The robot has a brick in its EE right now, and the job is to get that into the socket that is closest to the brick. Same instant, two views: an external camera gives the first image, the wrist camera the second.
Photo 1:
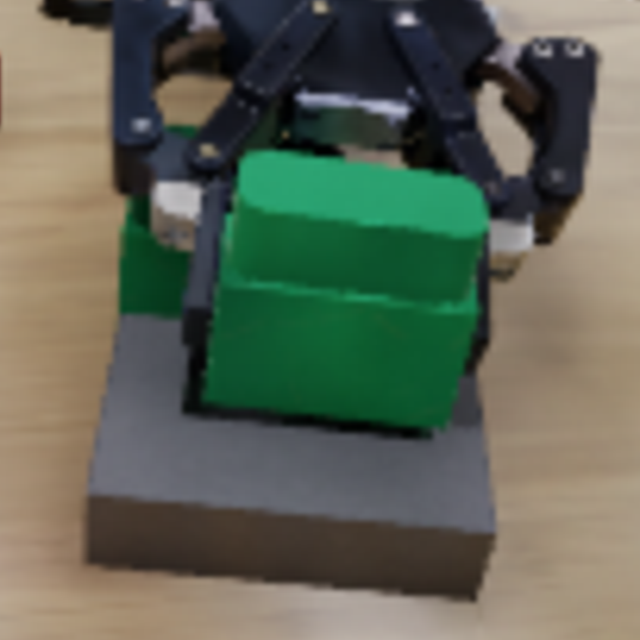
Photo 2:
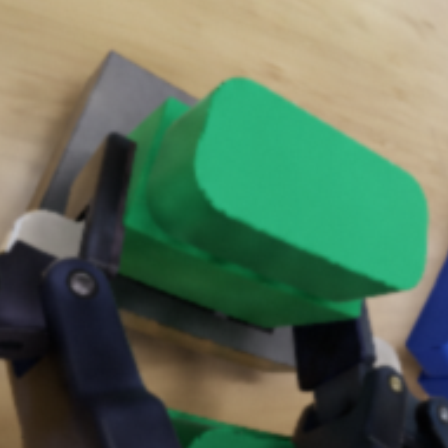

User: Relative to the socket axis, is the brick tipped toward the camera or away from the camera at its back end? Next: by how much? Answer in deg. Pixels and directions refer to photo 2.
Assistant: Toward, 1 deg
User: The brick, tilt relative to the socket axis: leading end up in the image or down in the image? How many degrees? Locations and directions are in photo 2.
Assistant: 0 deg
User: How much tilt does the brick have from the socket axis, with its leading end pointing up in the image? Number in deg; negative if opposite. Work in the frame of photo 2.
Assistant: 0
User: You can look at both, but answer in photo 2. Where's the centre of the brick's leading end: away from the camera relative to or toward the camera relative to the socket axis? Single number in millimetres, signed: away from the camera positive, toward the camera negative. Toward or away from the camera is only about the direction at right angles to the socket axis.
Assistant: -3.7
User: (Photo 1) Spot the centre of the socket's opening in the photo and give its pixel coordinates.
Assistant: [308, 387]
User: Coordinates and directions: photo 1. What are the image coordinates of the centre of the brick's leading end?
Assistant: [326, 378]
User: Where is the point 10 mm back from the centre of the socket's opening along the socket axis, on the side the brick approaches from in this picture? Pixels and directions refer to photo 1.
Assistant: [313, 358]
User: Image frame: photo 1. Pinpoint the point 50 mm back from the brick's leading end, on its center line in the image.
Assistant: [357, 219]
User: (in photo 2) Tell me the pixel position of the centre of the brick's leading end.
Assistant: [191, 244]
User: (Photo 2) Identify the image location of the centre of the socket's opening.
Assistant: [198, 249]
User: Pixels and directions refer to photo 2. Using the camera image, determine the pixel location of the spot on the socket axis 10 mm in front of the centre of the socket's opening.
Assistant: [216, 244]
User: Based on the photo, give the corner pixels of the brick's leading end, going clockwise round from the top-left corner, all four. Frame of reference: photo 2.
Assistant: [110, 149], [287, 234], [267, 328], [69, 251]
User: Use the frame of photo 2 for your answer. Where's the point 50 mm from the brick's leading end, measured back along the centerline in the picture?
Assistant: [307, 201]
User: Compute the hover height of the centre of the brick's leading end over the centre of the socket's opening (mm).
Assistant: 3.2 mm
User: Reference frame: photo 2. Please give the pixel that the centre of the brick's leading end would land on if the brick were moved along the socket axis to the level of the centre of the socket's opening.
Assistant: [185, 246]
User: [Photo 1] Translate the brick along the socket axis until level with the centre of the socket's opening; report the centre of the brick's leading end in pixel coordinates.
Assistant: [324, 387]
